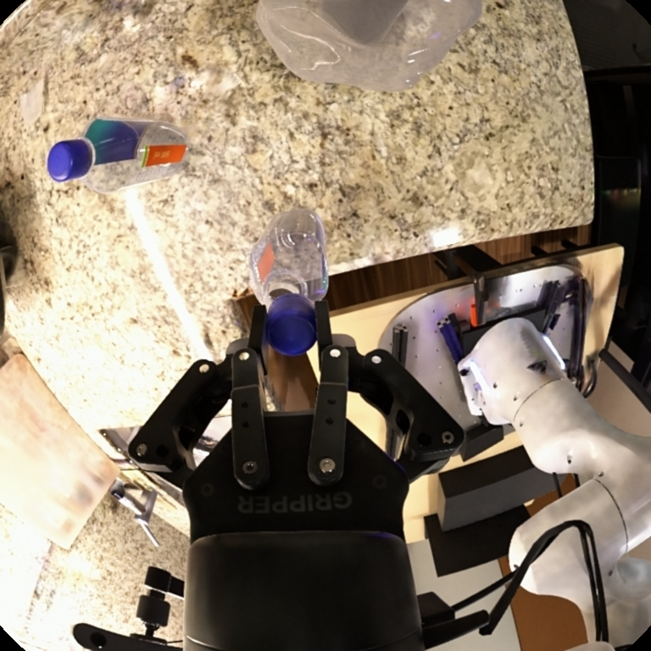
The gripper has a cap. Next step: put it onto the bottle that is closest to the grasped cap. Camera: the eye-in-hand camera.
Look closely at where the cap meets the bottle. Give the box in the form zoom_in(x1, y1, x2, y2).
zoom_in(230, 260, 340, 370)
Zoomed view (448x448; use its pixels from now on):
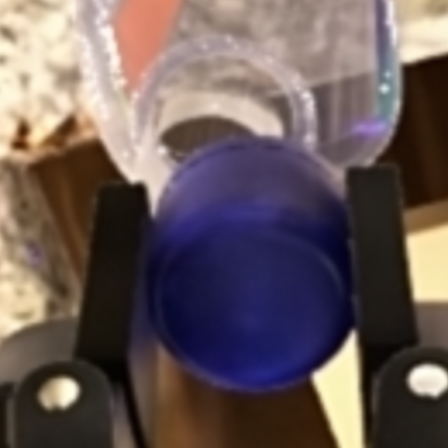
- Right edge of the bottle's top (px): (288, 189)
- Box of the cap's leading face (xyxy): [154, 132, 357, 315]
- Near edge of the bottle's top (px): (223, 105)
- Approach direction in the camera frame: [-0.02, -0.53, 0.85]

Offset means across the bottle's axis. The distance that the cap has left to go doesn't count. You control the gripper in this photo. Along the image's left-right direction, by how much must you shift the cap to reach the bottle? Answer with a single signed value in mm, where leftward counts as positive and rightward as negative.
+8.2 mm

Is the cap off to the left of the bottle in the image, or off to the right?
It's off to the right.
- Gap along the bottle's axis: 15.6 mm
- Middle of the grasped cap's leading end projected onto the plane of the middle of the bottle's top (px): (262, 178)
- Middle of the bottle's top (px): (211, 176)

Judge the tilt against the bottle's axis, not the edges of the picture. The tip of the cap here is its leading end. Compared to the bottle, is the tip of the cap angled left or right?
Left.

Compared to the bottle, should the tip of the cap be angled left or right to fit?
Right.

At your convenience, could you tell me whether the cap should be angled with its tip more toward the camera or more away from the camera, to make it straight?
Toward

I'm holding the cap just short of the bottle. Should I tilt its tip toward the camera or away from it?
Toward the camera.
